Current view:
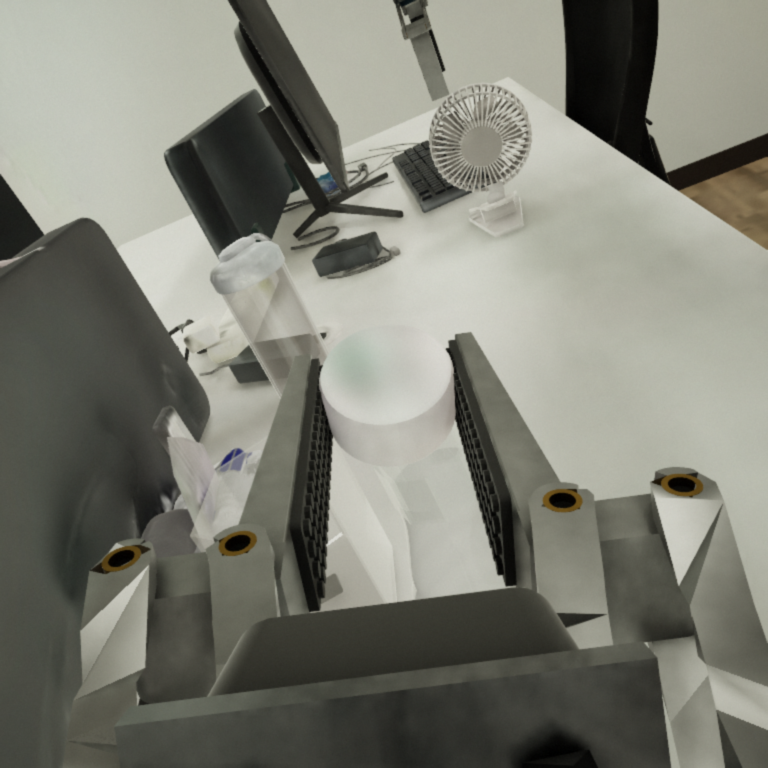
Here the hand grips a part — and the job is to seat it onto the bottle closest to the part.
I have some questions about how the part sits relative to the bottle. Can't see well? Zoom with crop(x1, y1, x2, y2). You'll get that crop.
crop(300, 330, 500, 530)
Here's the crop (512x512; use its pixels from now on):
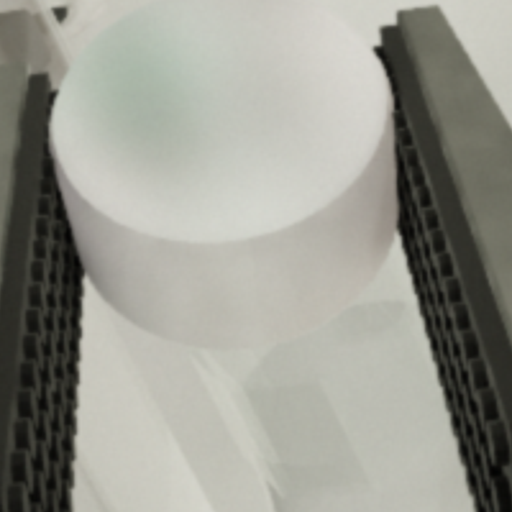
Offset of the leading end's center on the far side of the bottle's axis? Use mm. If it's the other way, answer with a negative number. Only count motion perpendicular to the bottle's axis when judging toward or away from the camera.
1.1
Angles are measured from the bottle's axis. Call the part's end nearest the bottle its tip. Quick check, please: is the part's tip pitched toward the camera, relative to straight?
No
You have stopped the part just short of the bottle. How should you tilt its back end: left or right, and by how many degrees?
Left, 10°
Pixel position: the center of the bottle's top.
(307, 303)
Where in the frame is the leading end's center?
(237, 222)
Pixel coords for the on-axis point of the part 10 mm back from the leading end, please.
(227, 161)
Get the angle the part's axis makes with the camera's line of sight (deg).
38
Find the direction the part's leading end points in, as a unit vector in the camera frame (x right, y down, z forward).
[0.10, 0.64, 0.76]
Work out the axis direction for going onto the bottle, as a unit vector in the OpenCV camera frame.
[0.38, 0.81, 0.45]
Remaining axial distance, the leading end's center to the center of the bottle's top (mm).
12.0 mm
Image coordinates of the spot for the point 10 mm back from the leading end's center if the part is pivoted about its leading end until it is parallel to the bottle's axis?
(199, 144)
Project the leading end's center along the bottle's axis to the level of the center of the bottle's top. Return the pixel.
(279, 311)
